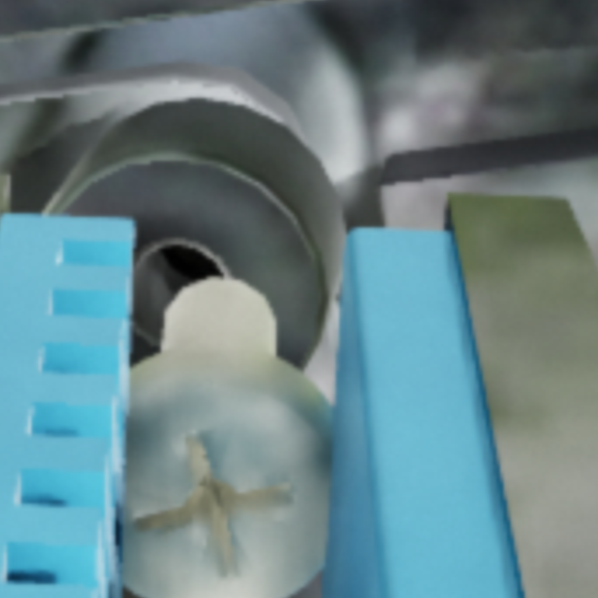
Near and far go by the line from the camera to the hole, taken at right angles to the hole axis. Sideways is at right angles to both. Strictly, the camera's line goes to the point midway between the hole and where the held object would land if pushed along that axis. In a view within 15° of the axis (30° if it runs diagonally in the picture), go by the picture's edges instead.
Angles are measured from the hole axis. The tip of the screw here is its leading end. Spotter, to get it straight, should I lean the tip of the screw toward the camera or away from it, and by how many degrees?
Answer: Toward the camera, 3°
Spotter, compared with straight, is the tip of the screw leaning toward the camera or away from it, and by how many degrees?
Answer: Away from the camera, 3°
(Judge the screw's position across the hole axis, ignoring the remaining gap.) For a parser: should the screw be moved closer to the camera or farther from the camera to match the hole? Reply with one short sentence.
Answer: It should be moved farther from the camera.
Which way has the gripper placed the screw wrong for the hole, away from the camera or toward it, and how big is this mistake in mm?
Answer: Toward the camera, 4.7 mm.
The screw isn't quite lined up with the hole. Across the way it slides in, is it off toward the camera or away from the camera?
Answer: toward
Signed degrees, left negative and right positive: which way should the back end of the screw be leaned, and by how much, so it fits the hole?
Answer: -7°
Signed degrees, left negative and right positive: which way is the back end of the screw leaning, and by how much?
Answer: +7°
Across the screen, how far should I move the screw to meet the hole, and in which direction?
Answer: 1.9 mm to the left
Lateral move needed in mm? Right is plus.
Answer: -1.9 mm
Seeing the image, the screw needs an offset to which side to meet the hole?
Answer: The left
